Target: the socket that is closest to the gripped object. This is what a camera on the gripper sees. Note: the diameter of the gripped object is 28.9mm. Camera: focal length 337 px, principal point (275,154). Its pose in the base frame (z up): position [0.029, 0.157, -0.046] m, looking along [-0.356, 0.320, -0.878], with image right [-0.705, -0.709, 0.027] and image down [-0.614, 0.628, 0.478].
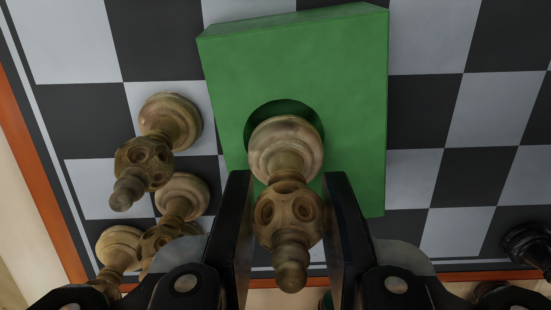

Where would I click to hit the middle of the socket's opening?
(283,137)
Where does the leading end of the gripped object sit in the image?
(285,147)
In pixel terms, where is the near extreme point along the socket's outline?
(279,99)
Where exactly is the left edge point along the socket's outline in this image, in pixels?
(243,142)
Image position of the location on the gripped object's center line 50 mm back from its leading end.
(291,234)
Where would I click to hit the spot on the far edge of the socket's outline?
(287,172)
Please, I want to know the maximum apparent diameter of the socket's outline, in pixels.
81 px
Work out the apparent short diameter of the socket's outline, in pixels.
73 px
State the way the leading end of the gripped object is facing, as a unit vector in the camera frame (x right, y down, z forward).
[-0.01, -0.48, 0.88]
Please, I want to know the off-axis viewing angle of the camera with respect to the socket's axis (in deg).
26 deg
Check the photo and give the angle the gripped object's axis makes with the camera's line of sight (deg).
27 deg
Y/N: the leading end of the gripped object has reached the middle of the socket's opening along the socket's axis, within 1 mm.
yes
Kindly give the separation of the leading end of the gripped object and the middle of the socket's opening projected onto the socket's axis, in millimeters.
0.3 mm
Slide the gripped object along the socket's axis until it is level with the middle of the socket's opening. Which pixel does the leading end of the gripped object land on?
(285,146)
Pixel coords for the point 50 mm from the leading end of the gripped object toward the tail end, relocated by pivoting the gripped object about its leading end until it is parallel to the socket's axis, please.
(295,233)
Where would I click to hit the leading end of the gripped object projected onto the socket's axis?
(283,138)
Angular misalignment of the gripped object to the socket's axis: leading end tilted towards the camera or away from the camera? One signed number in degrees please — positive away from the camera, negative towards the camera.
0
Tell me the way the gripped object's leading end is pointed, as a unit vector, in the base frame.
[-0.01, -0.02, -1.00]
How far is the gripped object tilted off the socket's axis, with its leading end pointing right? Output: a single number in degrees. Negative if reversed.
+1
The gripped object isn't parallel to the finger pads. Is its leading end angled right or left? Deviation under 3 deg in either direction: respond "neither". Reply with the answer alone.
neither
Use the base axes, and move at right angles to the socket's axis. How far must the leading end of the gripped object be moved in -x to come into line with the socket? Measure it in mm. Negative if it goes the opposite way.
-3.2
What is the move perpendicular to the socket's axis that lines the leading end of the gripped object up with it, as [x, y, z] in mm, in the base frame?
[3.2, -2.2, 0.0]
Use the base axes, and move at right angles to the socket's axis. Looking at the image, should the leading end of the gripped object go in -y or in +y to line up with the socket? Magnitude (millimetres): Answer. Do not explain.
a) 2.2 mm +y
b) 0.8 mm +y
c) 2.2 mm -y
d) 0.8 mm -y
c
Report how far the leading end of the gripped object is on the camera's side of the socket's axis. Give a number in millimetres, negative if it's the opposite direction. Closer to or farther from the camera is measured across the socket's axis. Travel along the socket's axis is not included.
-3.9
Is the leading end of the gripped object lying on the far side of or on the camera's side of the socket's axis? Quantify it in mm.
far side, 3.9 mm
